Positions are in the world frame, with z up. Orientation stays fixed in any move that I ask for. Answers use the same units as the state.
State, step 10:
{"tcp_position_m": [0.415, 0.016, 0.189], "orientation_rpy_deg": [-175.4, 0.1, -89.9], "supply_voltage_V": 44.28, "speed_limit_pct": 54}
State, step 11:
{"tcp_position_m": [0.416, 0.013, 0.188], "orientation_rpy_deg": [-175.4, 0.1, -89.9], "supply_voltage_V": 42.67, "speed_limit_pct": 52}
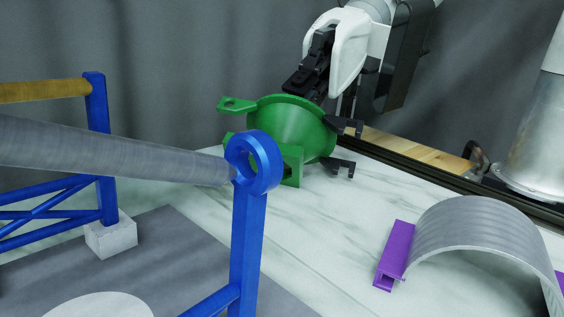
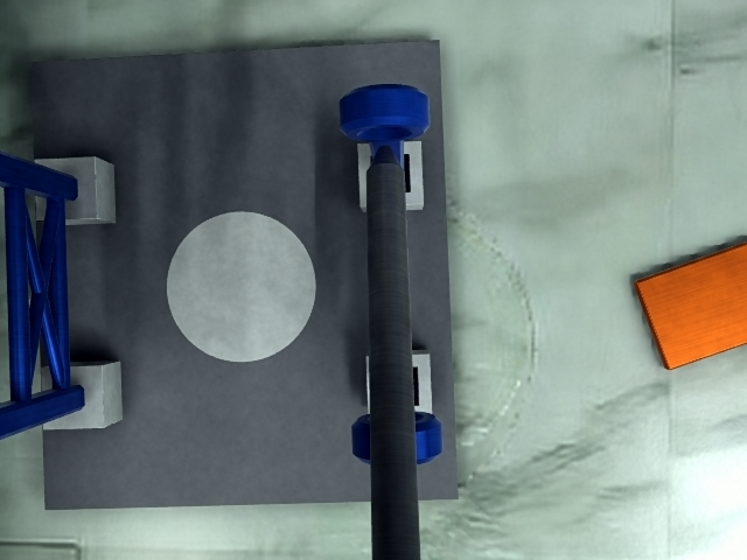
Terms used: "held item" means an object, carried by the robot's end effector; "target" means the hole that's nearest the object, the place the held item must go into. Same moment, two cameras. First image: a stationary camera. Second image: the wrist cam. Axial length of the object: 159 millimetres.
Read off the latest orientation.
[-175.4, 0.1, -89.9]
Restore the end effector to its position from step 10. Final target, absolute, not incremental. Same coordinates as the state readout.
[0.415, 0.016, 0.189]
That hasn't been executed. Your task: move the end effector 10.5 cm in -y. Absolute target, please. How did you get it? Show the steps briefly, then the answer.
Now at [0.416, 0.013, 0.188]
Move by [0.000, -0.105, 0.000]
x: 0.416 + 0.000 = 0.416
y: 0.013 - 0.105 = -0.092
z: 0.188 + 0.000 = 0.188
Answer: [0.416, -0.092, 0.188]
